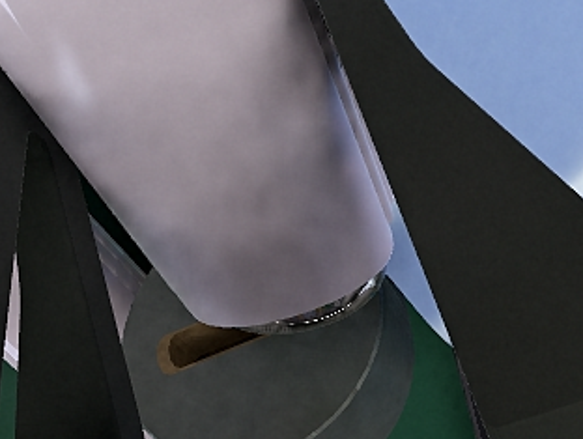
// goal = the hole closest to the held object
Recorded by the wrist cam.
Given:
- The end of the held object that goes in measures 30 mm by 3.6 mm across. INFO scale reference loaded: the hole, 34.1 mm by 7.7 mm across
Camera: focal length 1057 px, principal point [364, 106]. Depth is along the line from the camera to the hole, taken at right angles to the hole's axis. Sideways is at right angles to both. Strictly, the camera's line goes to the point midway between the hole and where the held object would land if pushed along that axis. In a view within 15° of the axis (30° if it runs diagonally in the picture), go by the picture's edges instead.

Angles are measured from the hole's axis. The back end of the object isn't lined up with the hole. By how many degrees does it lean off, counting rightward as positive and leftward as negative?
+5°

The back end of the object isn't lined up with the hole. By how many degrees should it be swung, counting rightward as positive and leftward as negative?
-5°

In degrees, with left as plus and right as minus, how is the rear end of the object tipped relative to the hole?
-5°

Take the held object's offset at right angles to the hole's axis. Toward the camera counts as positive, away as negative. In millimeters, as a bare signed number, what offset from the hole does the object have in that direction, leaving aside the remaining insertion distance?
16.7

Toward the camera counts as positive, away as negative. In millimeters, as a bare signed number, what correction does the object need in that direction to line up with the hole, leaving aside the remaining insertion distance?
-16.7

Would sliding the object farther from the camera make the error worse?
No

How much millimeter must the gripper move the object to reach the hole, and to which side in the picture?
10.7 mm to the left
